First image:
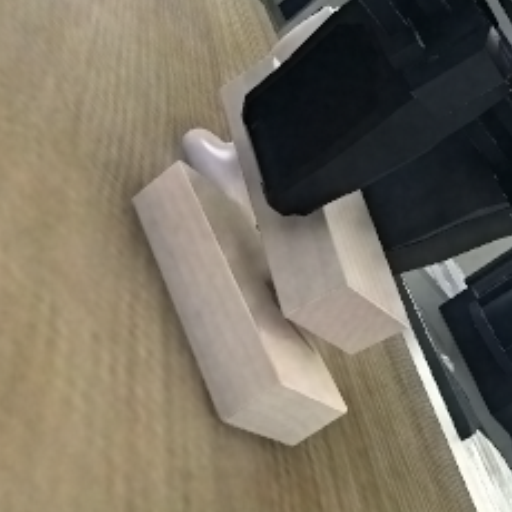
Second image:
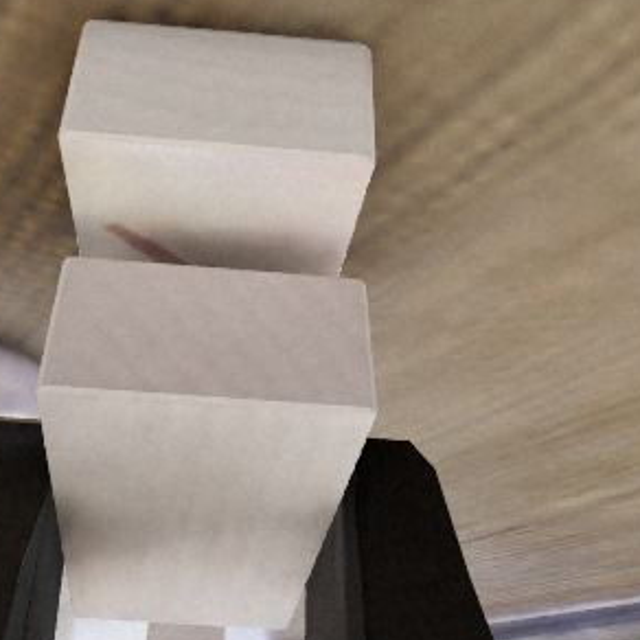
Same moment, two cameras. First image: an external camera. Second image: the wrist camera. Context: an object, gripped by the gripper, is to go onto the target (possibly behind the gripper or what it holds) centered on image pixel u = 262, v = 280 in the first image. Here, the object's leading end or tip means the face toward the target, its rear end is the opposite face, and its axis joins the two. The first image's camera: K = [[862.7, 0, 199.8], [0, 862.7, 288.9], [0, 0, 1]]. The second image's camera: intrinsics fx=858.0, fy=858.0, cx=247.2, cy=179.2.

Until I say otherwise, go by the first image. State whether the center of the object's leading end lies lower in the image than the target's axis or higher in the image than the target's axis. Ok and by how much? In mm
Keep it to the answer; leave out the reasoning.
Higher, 8.2 mm
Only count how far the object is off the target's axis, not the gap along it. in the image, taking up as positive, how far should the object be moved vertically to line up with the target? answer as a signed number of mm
-8.2 mm
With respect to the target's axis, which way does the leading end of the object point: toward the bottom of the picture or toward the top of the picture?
Up
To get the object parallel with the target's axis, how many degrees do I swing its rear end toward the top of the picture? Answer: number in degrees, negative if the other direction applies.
7
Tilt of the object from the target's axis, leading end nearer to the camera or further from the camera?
Further
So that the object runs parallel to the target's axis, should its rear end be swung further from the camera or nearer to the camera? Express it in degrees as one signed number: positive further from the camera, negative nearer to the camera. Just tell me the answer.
6
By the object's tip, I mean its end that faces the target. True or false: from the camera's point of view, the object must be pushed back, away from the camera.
False
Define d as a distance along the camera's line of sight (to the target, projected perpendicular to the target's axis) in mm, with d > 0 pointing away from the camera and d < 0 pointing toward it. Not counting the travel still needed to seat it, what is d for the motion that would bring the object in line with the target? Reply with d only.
-5.4
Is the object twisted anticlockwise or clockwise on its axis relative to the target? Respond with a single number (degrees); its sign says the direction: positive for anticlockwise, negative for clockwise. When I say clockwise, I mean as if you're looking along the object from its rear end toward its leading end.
-1
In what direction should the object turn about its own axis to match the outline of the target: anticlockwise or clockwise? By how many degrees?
Anticlockwise, 1°
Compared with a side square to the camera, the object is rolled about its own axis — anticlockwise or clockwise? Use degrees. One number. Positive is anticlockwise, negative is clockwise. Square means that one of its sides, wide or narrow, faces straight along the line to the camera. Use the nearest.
-35
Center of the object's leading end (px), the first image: (282, 219)
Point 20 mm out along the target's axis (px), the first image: (336, 226)
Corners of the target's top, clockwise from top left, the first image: (178, 156), (247, 206), (351, 413), (282, 381)
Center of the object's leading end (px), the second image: (199, 417)
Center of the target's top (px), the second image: (207, 302)
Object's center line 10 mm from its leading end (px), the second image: (194, 498)
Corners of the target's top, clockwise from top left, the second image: (51, 135), (382, 163), (299, 402), (100, 387)
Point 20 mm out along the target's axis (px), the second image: (192, 474)
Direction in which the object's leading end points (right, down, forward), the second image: [0.02, -0.72, 0.69]
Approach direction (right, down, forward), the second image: [0.05, -0.82, 0.57]
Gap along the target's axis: 10.5 mm
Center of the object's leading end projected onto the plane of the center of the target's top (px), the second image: (206, 336)
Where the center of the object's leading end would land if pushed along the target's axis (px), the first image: (245, 247)
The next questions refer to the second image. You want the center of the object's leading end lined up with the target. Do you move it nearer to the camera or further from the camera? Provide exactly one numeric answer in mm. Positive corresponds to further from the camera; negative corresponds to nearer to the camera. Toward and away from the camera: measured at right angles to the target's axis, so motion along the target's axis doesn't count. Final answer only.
-9.8
